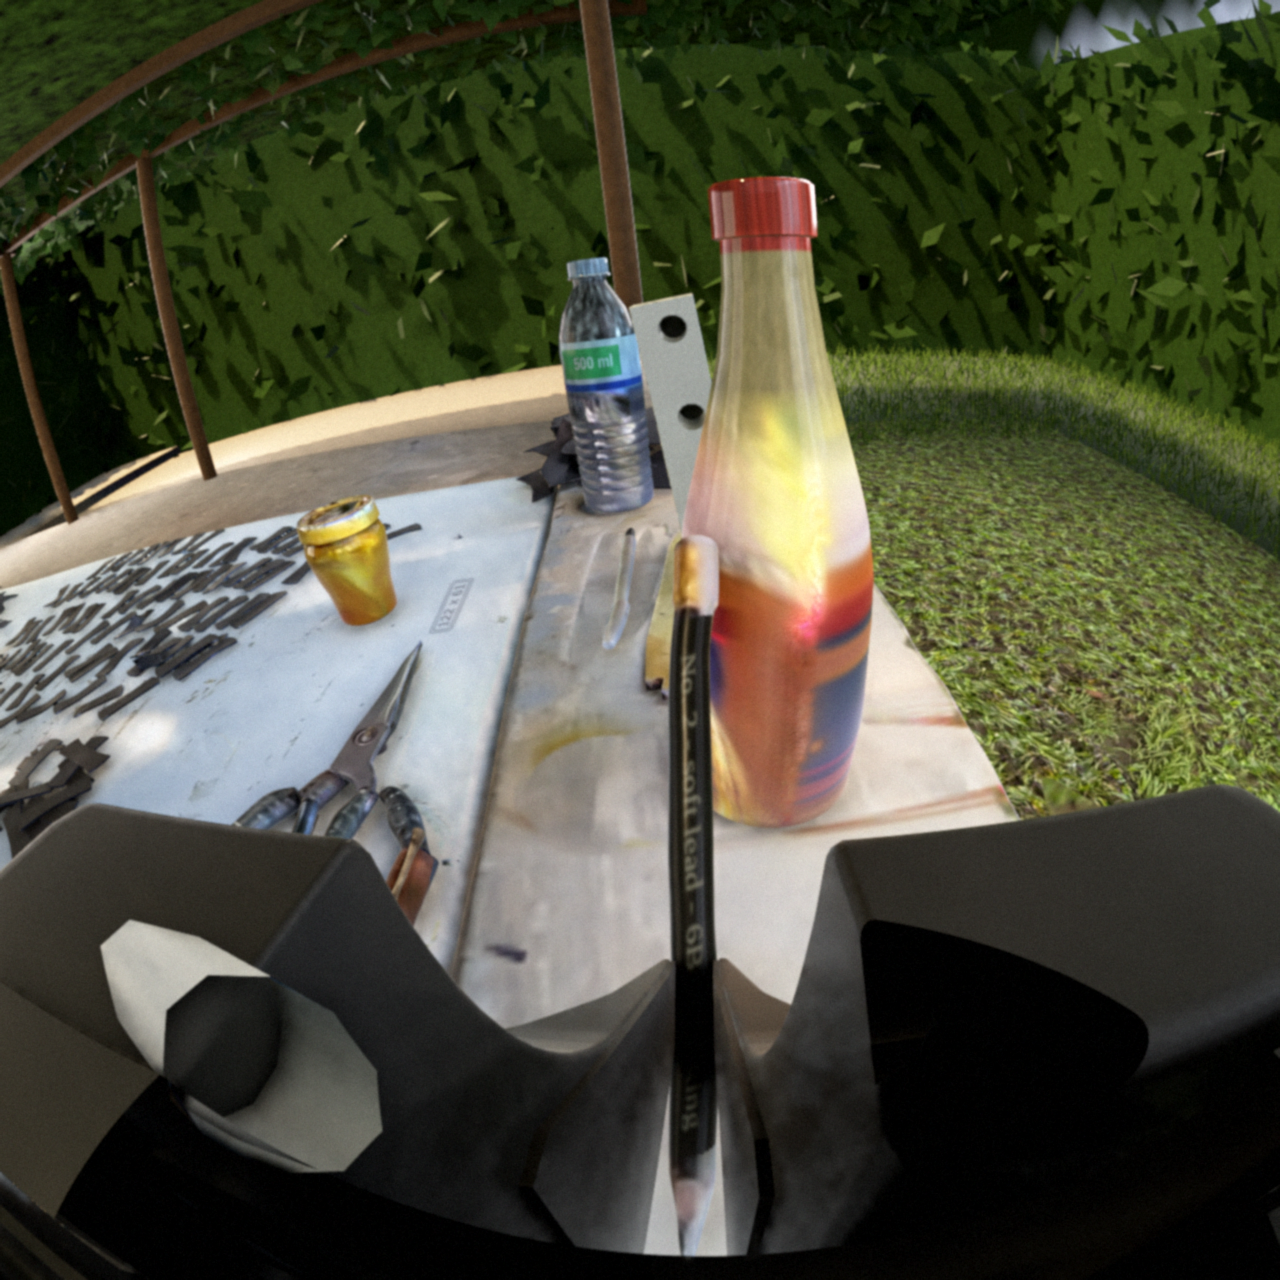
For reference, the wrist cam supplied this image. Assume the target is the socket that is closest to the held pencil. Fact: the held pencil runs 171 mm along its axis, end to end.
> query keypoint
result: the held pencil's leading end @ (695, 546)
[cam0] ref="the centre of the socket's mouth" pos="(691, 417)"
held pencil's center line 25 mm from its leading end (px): (697, 626)
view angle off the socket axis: 12.4°
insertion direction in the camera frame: [0.07, -0.54, 0.84]
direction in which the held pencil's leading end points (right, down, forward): [0.03, -0.87, 0.50]
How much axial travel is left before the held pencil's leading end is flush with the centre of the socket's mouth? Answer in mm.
Can't tell exactly when looking along the axis: roughly 155 to 189 mm. A side view would settle it.
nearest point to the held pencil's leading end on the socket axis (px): (696, 545)
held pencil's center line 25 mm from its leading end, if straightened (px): (697, 590)
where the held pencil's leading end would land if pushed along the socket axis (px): (691, 417)
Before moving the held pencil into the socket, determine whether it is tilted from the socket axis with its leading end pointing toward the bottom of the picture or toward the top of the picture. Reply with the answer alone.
up
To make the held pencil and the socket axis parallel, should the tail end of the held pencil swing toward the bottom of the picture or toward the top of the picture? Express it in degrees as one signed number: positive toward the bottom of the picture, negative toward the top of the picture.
-27.5
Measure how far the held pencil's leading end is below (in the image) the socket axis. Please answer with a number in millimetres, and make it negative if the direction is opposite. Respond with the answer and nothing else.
0
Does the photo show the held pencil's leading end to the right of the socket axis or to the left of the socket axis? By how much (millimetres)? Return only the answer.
0 mm
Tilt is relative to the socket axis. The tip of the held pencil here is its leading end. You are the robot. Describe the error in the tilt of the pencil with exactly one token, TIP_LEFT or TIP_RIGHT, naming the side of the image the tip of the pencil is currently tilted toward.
TIP_LEFT
